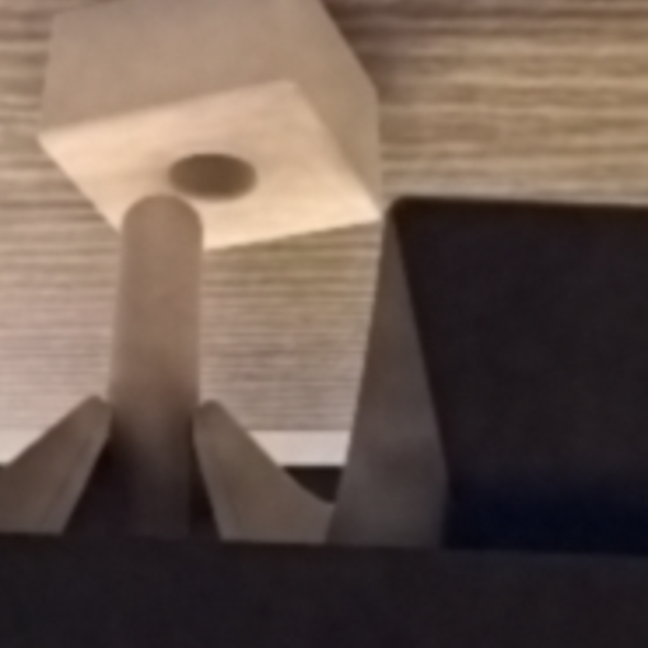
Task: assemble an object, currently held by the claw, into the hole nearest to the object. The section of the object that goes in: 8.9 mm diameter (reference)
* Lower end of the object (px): (162, 225)
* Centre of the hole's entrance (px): (212, 180)
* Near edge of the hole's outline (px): (214, 156)
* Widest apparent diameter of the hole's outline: 89 px
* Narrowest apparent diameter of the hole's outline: 46 px
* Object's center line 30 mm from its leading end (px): (144, 512)
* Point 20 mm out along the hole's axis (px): (205, 387)
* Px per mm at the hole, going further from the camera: 4.8
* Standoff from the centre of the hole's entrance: 0.54 cm
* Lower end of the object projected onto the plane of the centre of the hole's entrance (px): (165, 173)
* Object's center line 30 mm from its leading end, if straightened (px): (139, 576)

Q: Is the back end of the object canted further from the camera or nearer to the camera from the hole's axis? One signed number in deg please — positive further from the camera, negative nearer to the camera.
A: -18
